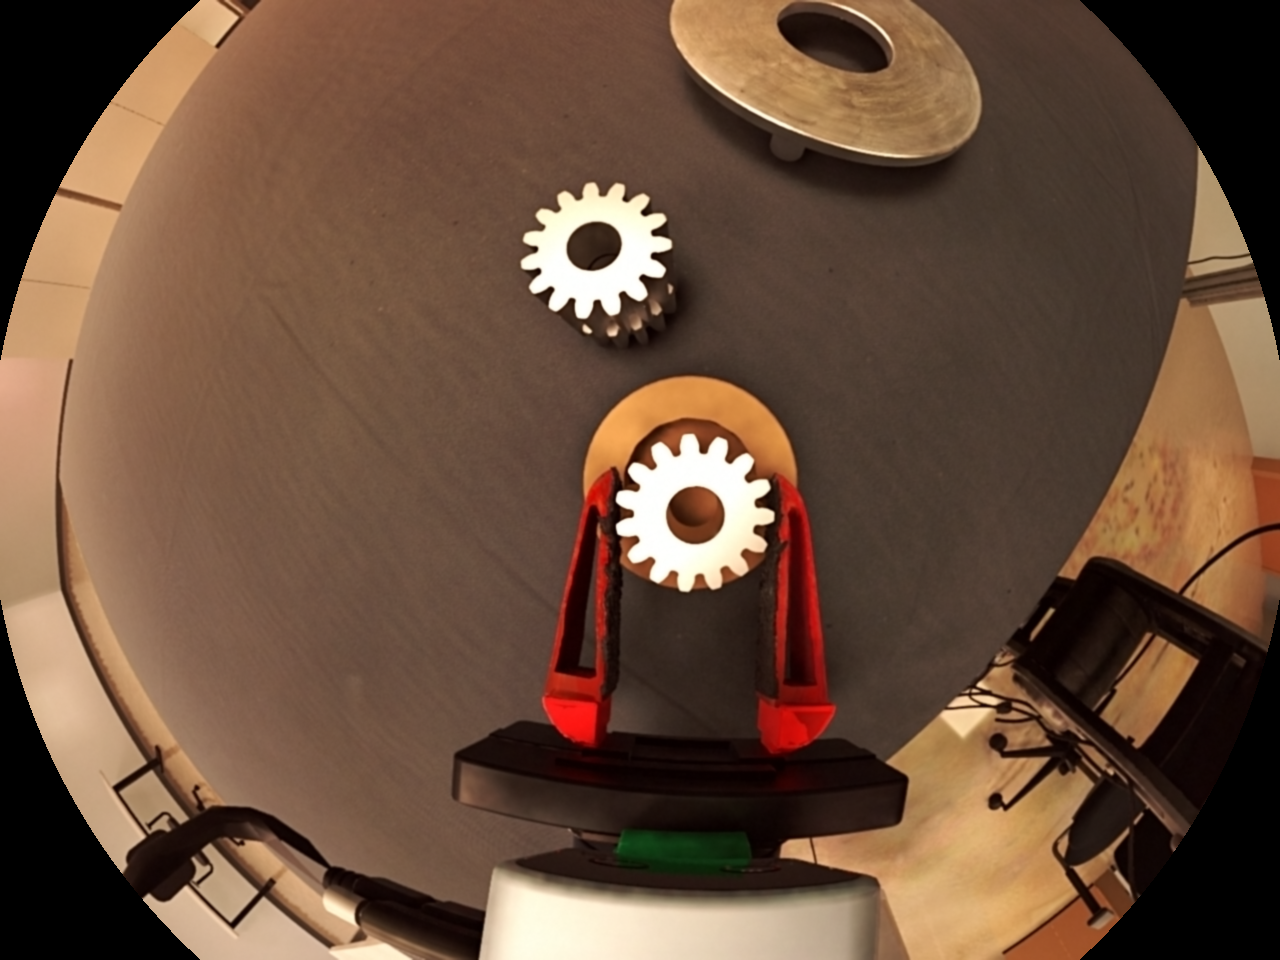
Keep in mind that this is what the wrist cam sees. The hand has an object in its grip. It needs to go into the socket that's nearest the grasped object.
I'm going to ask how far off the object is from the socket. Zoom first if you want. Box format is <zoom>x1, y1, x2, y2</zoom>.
<zoom>510, 370, 840, 700</zoom>
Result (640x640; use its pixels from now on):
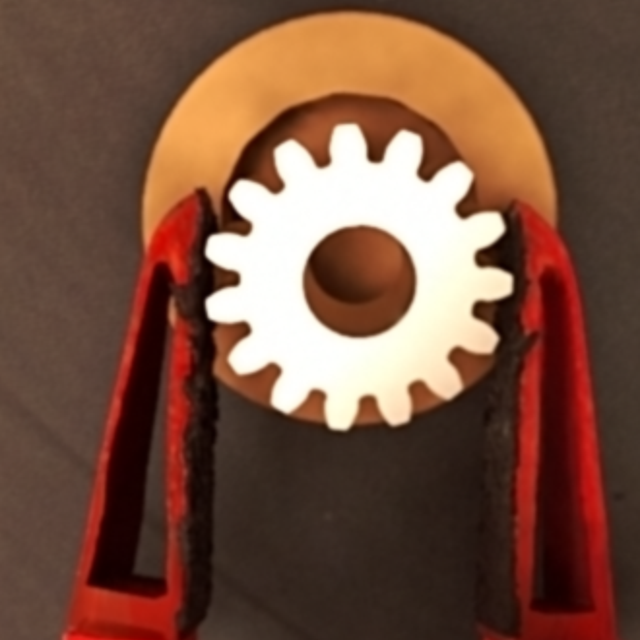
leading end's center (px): (355, 258)
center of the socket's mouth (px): (350, 224)
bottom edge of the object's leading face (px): (352, 384)
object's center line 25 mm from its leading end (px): (359, 281)
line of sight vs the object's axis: 7 degrees
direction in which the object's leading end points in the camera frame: [0.10, -0.08, 0.99]
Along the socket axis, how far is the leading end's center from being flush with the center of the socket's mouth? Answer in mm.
Can't tell exactly when looking along the axis: probably 0 to 10 mm. A side view would help.
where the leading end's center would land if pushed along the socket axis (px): (354, 251)
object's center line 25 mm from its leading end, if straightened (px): (358, 288)
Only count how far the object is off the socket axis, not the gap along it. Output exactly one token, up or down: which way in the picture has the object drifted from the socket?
down
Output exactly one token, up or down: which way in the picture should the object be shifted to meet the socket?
up
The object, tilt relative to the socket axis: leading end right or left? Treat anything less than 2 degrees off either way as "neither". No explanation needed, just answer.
neither
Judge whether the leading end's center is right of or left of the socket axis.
right
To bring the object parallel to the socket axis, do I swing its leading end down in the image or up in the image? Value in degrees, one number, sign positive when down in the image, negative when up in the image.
-2
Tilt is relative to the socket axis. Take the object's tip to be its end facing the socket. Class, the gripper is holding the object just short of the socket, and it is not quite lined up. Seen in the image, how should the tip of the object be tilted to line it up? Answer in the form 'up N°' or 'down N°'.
up 2°
